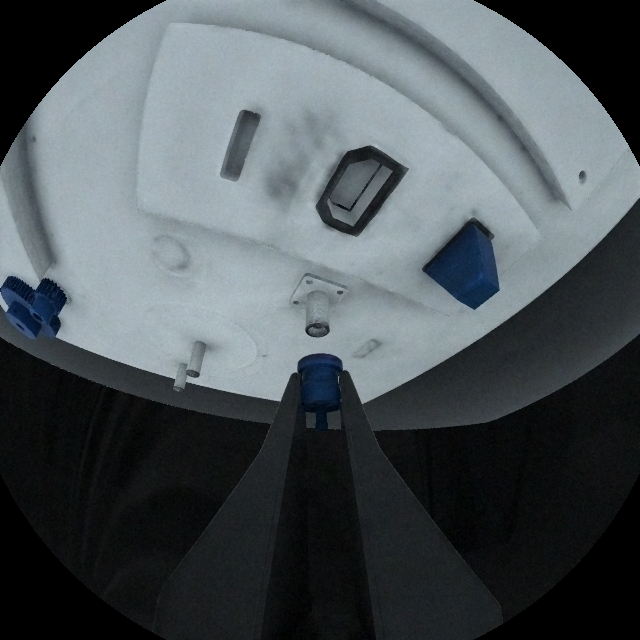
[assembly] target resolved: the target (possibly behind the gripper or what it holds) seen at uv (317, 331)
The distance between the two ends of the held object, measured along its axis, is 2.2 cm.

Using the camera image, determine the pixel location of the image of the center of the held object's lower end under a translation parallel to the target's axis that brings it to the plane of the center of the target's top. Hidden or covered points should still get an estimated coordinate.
(319, 334)
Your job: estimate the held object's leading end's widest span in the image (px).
45 px
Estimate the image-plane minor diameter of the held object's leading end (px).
20 px
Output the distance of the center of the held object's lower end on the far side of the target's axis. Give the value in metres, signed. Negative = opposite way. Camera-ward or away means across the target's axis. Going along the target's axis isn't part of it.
+0.0017
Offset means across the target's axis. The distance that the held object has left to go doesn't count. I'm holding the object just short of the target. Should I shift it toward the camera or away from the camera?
I should shift it toward the camera.
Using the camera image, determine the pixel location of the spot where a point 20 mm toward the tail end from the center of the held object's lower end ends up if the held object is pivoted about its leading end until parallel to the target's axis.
(320, 424)
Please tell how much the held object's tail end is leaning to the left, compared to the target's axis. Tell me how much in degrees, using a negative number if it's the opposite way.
-1
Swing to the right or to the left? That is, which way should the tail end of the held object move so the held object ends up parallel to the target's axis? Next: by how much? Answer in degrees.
left, 1°
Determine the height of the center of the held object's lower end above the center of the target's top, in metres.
0.0111 m
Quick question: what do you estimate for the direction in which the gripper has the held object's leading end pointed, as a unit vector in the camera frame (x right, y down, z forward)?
[-0.02, -0.81, 0.59]
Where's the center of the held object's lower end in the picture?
(319, 363)
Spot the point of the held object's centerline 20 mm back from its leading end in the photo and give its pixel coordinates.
(321, 424)
